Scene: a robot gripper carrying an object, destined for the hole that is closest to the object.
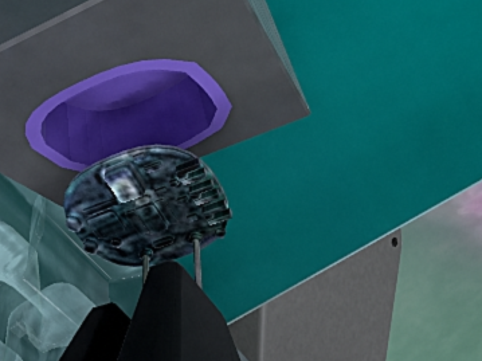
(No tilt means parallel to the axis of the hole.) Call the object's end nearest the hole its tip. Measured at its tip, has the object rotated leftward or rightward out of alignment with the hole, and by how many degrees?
Rightward, 12°

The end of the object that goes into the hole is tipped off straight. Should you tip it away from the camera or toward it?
toward

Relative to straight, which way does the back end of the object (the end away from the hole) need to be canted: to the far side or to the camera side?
Far side

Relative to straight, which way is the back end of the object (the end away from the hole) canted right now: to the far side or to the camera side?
Camera side
